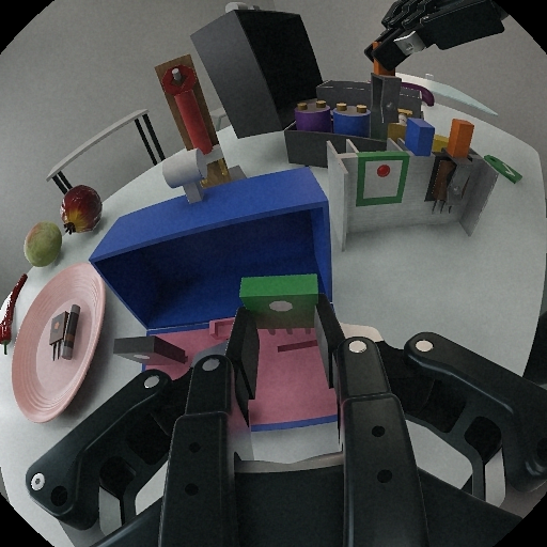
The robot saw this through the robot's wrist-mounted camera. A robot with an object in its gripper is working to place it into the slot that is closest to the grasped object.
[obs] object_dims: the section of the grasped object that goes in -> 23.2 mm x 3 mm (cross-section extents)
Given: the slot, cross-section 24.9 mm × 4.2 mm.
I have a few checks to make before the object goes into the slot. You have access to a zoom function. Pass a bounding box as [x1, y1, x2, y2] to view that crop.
[240, 260, 350, 370]
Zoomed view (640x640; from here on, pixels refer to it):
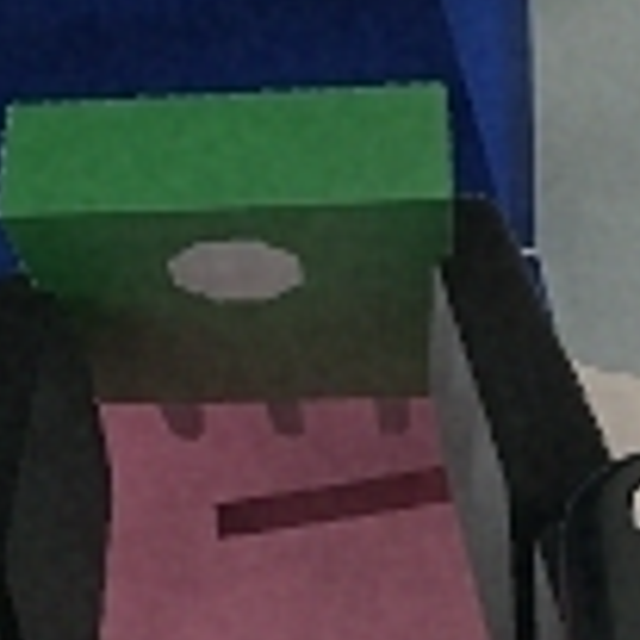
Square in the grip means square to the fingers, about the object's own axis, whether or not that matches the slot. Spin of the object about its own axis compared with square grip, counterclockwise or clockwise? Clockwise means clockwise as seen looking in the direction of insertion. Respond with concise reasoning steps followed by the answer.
Across its leading end, its midline runs from (185, 436) to (403, 430)
Square in the fingers, that would run from (185, 449) to (402, 417)
So it's rolled about 7° clockwise
Answer: Clockwise
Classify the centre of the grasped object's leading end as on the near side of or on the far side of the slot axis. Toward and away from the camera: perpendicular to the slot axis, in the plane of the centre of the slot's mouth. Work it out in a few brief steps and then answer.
Leading end at (293, 434), slot at (336, 502)
Gap along the axis ≈ 6.8 mm
Pushed straight in, it lands at (301, 458)
Its miss has a component of 52.6 px to the far side
Scale that way ≈ 9.03 px/mm
Offset = 52.6 / 9.03 = 5.8 mm
Answer: Far side
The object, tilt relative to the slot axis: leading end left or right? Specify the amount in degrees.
Left, 1 degree
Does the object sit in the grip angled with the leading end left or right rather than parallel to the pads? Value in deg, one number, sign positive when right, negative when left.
1
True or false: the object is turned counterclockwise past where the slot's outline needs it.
False
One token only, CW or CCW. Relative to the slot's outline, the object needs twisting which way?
CCW
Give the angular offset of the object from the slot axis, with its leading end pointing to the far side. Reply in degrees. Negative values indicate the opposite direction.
2
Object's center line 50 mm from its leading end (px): (228, 179)
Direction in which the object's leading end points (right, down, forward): [0.15, 0.56, 0.81]
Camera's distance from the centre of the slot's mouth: 14.5 cm
